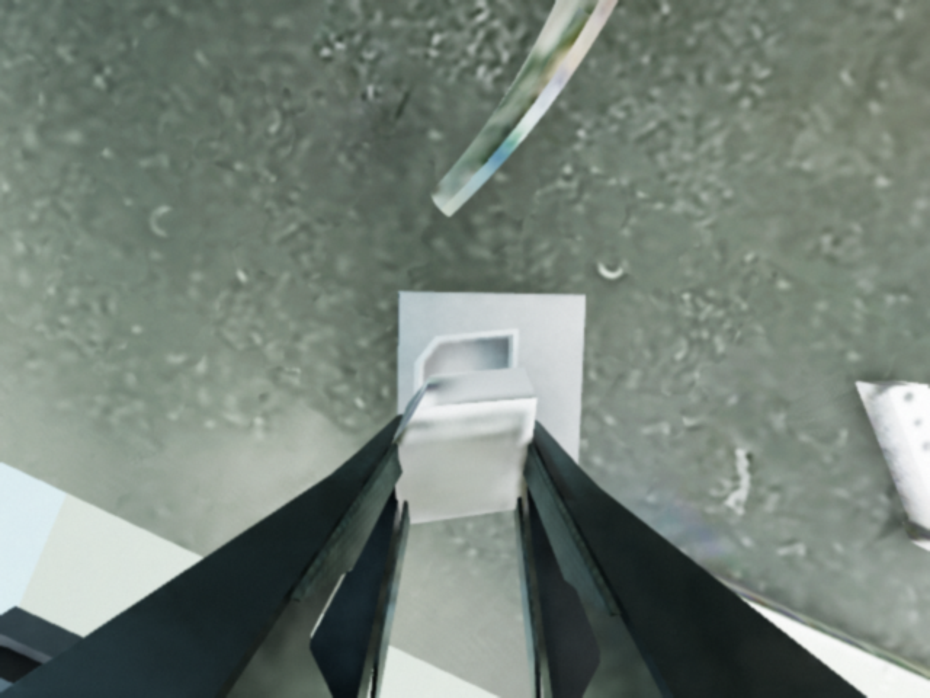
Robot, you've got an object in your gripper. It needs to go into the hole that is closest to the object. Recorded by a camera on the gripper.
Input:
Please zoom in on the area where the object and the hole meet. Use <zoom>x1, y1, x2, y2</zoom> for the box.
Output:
<zoom>390, 250, 690, 550</zoom>
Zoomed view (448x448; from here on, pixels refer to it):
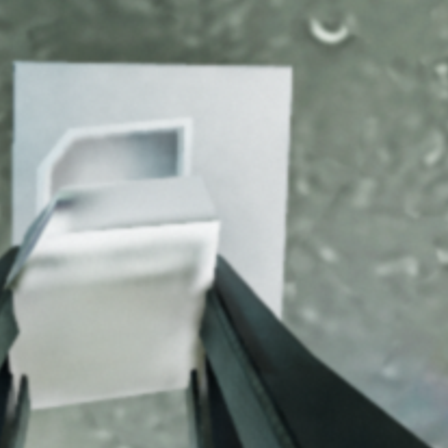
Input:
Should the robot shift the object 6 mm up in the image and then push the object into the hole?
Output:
Not yet. Tilt the object's rear end 12° up in the image, pivoting on its leading end. Then make that move, and push it straight in.
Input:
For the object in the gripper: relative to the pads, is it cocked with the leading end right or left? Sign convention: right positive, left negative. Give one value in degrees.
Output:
0
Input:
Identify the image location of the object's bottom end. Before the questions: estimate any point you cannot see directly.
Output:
x=110, y=268
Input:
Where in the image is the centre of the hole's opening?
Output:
x=112, y=208
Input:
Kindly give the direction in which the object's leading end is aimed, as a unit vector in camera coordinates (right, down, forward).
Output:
[0.02, -0.29, 0.96]
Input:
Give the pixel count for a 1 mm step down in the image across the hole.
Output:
3.9
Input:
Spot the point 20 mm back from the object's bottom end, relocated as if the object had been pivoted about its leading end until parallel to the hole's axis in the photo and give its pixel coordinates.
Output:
x=108, y=307
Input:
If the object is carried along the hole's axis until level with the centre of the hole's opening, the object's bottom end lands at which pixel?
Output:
x=111, y=230
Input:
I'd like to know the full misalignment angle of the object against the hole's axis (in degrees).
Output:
12°
